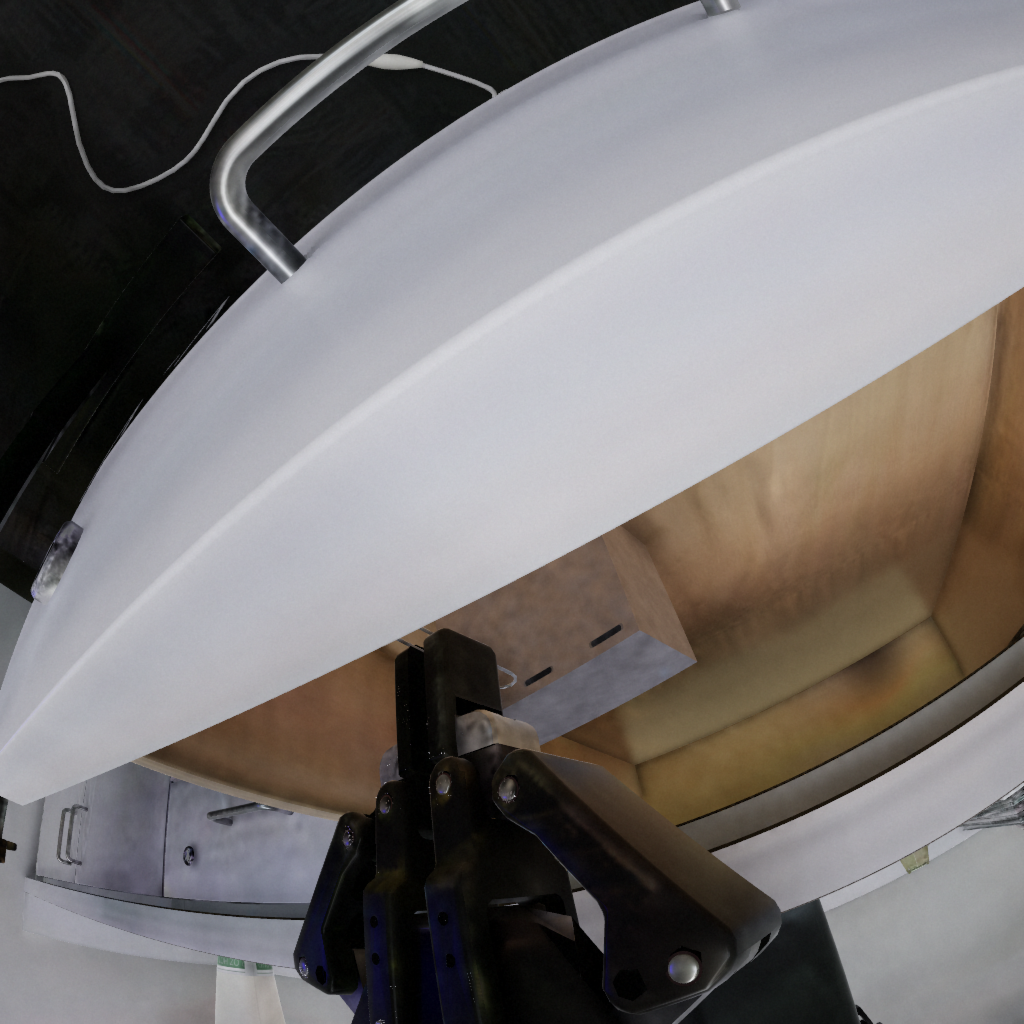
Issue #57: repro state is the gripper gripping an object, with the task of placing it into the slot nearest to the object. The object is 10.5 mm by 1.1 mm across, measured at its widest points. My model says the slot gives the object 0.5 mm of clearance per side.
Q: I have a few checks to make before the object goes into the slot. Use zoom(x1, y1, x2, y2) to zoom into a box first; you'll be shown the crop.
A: zoom(490, 660, 590, 760)
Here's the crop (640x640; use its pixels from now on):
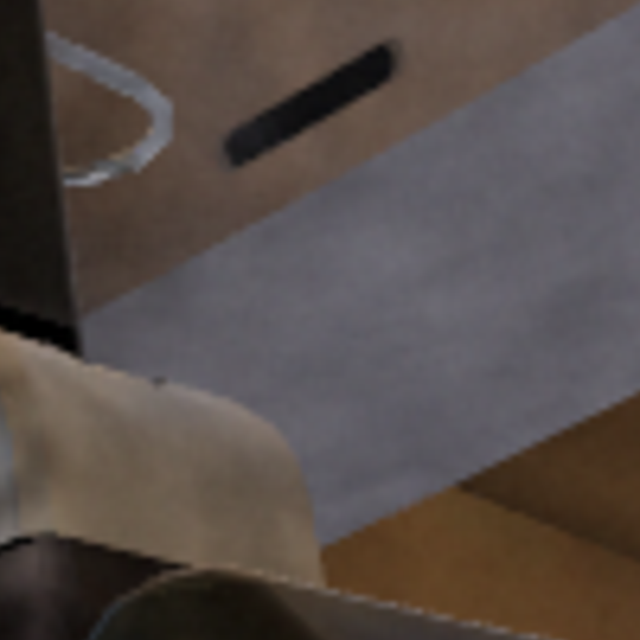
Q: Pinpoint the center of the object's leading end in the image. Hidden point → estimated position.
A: (141, 162)
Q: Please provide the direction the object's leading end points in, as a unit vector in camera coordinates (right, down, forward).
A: [0.68, 0.52, 0.52]
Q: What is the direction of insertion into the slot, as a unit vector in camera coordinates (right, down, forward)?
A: [0.67, 0.44, 0.60]
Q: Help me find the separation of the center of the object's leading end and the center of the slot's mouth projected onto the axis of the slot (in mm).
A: 9.9 mm
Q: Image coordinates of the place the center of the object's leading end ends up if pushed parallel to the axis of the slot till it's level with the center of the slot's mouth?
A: (270, 203)
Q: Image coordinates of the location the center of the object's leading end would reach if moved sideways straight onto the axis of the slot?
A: (181, 62)
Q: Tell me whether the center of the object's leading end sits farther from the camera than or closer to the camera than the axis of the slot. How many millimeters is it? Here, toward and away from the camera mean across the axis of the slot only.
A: farther, 0.3 mm
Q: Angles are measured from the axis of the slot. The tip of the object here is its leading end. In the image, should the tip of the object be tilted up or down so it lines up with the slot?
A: up
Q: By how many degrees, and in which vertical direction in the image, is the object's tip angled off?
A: 5° down
